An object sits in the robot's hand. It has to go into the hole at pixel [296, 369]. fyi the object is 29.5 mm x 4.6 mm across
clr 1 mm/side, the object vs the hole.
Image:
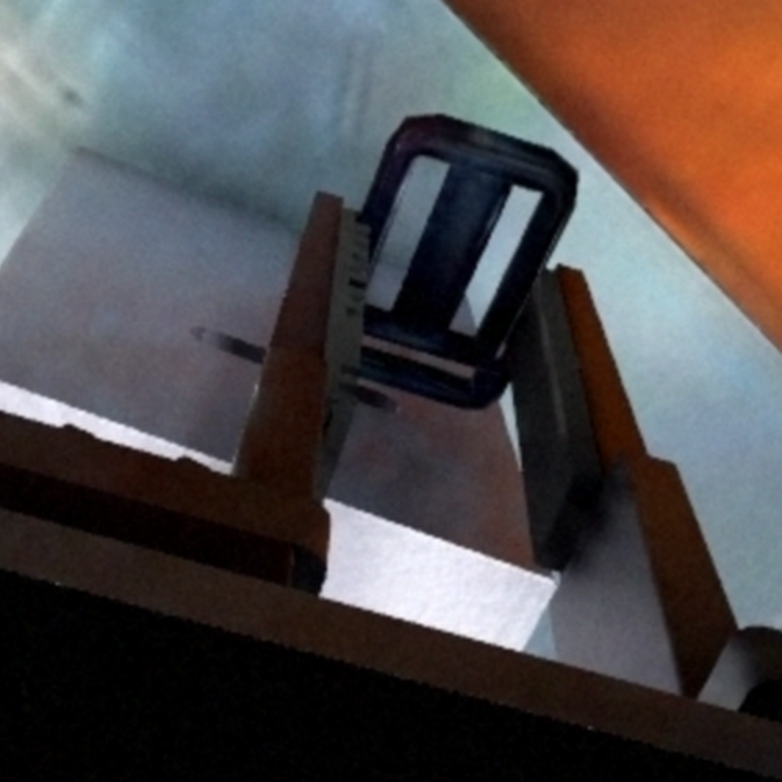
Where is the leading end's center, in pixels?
[391, 383]

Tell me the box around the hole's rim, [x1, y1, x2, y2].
[189, 326, 399, 411]

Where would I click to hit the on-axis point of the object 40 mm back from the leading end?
[487, 161]

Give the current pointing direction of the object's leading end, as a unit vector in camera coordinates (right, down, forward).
[-0.26, 0.65, 0.71]

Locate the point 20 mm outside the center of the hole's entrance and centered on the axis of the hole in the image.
[351, 240]

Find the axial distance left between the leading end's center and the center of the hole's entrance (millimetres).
4 mm

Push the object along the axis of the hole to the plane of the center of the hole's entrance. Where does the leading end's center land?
[381, 406]

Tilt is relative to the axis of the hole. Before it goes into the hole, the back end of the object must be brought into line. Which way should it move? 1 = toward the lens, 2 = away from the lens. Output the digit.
2

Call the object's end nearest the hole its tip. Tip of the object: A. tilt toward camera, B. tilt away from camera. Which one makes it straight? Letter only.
A

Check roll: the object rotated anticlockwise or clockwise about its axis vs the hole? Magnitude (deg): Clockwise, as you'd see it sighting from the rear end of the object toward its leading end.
clockwise, 2°

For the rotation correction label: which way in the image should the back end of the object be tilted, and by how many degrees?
Right, 2°
